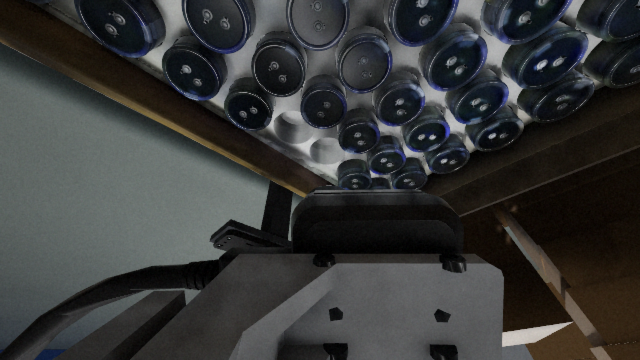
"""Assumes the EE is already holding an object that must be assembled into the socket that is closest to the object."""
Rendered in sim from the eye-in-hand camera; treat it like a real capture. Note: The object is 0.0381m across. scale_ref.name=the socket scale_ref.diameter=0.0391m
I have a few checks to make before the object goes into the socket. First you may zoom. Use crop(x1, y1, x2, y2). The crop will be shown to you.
crop(240, 80, 400, 240)
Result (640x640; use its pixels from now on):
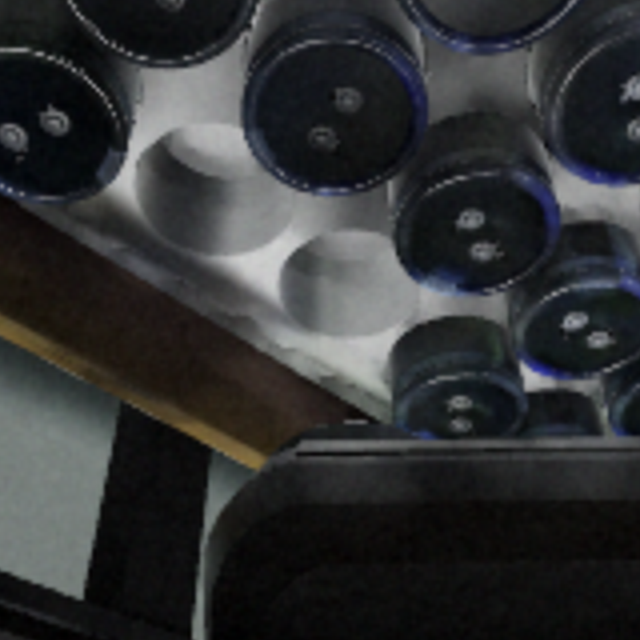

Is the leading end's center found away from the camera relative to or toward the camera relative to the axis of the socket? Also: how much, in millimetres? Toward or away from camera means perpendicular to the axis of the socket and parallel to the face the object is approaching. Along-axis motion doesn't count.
toward, 9.8 mm
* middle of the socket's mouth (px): [350, 288]
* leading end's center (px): [355, 469]
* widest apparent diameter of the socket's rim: 145 px
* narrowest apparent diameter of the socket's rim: 107 px
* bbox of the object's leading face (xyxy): [265, 418, 444, 513]
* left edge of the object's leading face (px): [266, 470]
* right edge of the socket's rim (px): [423, 286]
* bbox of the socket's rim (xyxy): [278, 231, 422, 338]
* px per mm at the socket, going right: 3.7
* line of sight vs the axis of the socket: 43°
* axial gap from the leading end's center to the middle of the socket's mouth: 67.4 mm
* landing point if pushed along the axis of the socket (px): [350, 261]
